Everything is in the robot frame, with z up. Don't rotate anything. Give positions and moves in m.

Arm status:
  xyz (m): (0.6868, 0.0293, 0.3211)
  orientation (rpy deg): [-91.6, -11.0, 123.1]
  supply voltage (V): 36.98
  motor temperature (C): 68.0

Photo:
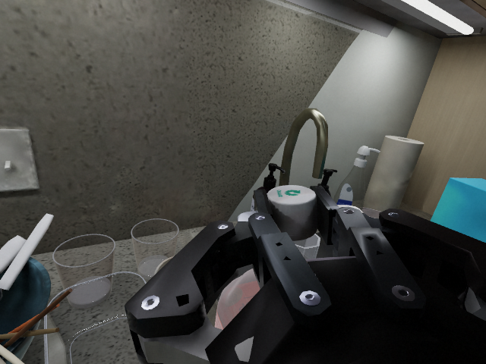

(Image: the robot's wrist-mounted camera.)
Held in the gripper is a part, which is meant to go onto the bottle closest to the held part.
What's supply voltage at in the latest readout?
36.98 V
